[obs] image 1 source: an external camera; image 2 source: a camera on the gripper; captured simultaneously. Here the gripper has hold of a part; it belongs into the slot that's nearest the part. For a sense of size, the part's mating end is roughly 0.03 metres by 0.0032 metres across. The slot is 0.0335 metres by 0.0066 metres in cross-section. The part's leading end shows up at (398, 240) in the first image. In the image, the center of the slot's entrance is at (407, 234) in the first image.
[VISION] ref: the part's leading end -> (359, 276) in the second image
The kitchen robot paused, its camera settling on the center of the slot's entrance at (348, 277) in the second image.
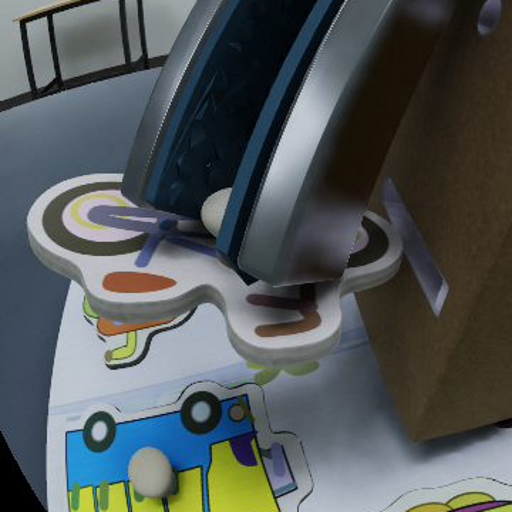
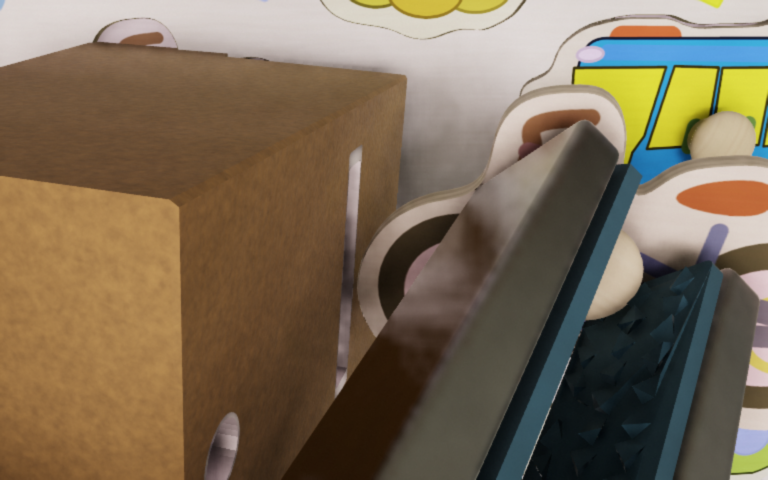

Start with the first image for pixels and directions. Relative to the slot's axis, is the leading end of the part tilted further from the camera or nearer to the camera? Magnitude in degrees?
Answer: 1° nearer
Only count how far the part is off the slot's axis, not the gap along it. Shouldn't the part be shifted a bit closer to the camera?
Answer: Yes
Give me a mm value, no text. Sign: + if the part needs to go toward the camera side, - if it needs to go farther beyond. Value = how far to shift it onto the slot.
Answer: 1
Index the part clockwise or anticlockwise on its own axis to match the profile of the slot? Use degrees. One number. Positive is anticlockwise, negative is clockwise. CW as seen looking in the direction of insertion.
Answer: -9
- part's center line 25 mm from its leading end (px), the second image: (532, 305)
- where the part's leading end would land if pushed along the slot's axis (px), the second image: (351, 275)
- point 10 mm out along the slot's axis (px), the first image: (358, 232)
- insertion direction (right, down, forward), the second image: [-0.98, -0.14, 0.17]
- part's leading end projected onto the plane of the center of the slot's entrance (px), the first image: (404, 240)
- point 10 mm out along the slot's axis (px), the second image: (416, 287)
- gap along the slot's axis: 1 mm
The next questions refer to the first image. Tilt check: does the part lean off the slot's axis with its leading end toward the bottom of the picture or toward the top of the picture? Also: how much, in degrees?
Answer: 0°
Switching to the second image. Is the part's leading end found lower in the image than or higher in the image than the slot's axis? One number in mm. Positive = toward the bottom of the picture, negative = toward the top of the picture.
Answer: 0
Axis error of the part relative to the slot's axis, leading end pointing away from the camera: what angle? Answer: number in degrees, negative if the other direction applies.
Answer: -1
